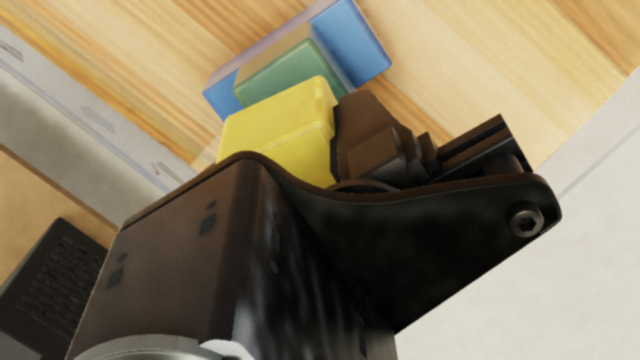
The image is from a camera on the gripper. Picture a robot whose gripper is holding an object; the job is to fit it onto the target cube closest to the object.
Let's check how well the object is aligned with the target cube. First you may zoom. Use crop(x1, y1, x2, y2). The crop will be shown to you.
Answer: crop(120, 0, 400, 280)
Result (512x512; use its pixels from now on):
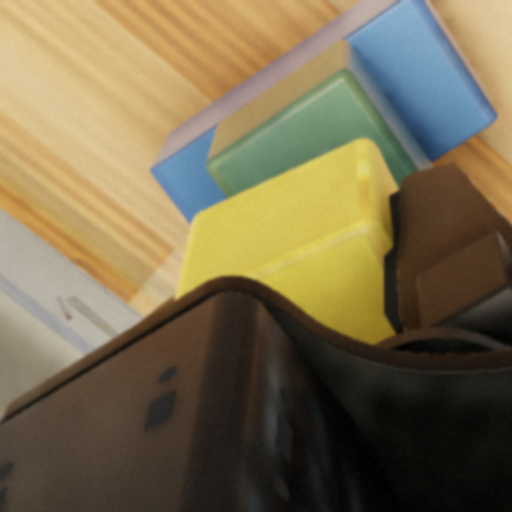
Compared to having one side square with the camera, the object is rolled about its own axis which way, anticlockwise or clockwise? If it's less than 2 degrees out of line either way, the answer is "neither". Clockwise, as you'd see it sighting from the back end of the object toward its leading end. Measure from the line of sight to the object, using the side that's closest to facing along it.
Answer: Anticlockwise
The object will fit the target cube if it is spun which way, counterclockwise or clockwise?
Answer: counterclockwise
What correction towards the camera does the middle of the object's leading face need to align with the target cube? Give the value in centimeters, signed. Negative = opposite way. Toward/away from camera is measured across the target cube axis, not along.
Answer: 0.23
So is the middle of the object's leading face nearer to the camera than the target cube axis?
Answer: No
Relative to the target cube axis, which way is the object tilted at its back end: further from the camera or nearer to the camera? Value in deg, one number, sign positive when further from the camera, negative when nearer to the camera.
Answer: 8
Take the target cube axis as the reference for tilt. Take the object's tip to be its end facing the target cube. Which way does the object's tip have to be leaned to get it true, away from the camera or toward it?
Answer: Away
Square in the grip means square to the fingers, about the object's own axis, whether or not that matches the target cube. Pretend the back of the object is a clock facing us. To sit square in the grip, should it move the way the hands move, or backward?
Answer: It should move backward, 7°.
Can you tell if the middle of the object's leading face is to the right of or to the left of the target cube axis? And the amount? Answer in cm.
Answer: Left, 0.02 cm
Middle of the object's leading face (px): (324, 258)
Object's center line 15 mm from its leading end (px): (323, 306)
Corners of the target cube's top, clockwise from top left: (201, 166), (346, 66), (449, 215), (307, 307)
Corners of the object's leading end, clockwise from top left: (186, 215), (371, 130), (457, 299), (282, 373)
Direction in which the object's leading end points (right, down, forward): [-0.02, -0.50, 0.87]
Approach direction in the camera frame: [-0.02, -0.38, 0.93]
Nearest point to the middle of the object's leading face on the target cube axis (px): (325, 243)
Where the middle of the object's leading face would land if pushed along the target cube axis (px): (325, 204)
